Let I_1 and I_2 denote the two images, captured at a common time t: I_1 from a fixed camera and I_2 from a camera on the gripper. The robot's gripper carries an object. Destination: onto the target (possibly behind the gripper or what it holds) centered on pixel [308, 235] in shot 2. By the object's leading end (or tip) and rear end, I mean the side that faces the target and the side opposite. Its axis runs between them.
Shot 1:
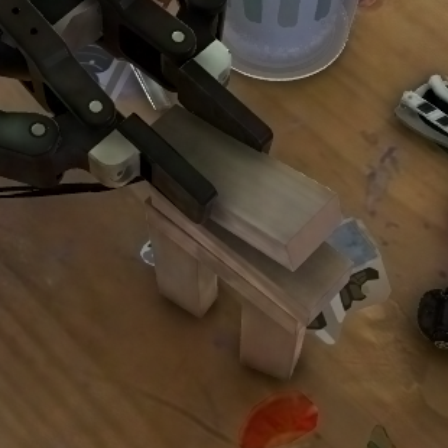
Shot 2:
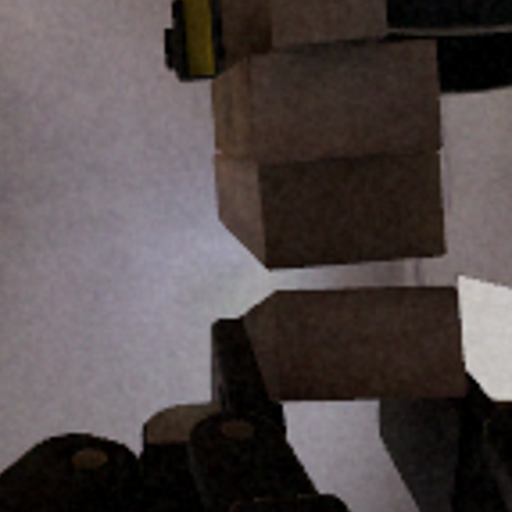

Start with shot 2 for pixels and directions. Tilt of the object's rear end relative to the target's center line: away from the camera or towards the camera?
towards
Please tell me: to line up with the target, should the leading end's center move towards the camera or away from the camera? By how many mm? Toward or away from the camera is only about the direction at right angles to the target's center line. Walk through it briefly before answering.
Shot 2: leading end at (312, 311), target at (308, 235)
Shot 1: leading end at (235, 196), target at (249, 222)
Let g be the gap along the axis, d the offset away from shot 2's camera, and s the offset to the right in shot 2
s ≈ -0.2 mm
In shot 2 it looks 12.8 mm out along the axis: 0.99 g - 0.12 d = 12.8
In shot 1 it looks -5.3 mm across the axis (right is positive): 0.87 d + 0.49 s = -5.3
Solving: g = 12.2 mm, d = -6.0 mm
So: 6.0 mm away
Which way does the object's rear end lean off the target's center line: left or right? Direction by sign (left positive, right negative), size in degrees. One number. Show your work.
Leading end at (312, 311)
10 mm back along its center line: (316, 372)
If it were straight, that would be at (317, 370)
The difference has a component of 0.6 px left
At about 6.06 px/mm, that's 0.6 / 6.06 = 0.1 mm
Its rear end leans asin(0.1 / 10) = 1° that way, so its leading end points right
So: 1
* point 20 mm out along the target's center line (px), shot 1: (251, 191)
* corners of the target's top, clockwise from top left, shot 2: (215, 221), (336, 211), (451, 257), (263, 274)
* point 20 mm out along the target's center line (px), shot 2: (316, 349)
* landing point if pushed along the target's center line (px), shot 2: (307, 240)
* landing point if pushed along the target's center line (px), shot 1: (235, 215)
